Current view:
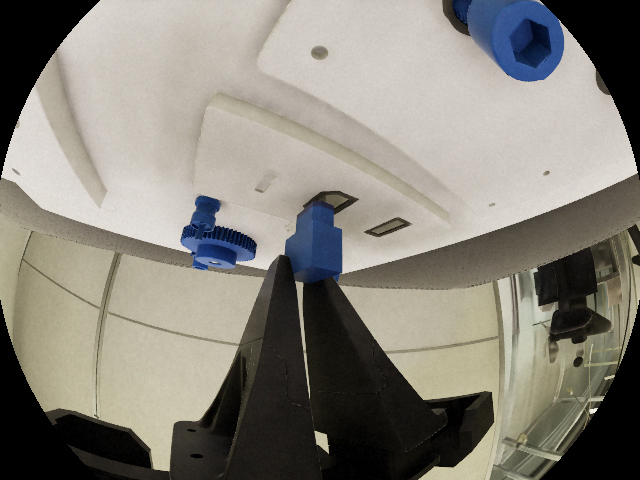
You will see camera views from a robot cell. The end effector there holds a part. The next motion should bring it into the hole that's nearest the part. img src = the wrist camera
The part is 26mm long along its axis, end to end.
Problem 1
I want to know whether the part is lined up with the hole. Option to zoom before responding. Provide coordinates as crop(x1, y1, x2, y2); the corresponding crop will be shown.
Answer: crop(240, 160, 370, 290)
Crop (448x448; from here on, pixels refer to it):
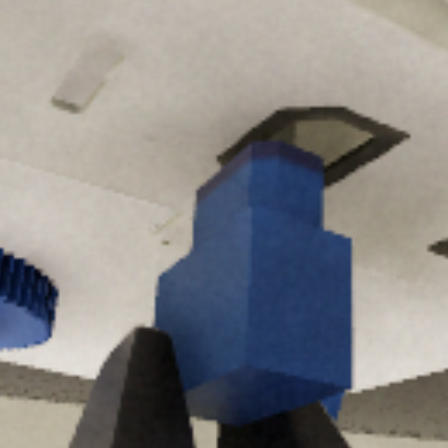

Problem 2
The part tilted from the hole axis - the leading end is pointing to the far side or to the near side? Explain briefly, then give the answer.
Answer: If it were straight, the part would be seen about 62° from end-on
It's seen about 59° from end-on
Its rear end leans 62 - 59 = 3° to the near side, so its leading end points to the far side
So: Far side

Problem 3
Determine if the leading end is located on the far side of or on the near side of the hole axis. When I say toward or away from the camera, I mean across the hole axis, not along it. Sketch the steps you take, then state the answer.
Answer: Leading end at (252,178), hole at (300,155)
Gap along the axis ≈ 4.9 mm
Pushed straight in, it lands at (255,141)
Its miss has a component of 11.3 px to the near side
Scale that way ≈ 4.19 px/mm
Offset = 11.3 / 4.19 = 2.7 mm
So: Near side

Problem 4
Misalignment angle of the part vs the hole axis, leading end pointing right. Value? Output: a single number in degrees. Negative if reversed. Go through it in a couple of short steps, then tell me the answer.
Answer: Leading end at (252,178)
20 mm back along its center line: (244,345)
If it were straight, that would be at (239,348)
The difference has a component of 5.1 px right
At about 9.6 px/mm, that's 5.1 / 9.6 = 0.5 mm
Its rear end leans asin(0.5 / 20) = 1° that way, so its leading end points left
So: -1

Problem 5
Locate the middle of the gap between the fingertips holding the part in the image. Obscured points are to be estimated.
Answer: (211,354)

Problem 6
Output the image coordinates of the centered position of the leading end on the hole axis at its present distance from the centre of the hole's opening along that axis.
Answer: (298,191)

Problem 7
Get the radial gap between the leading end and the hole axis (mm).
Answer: 6.1 mm
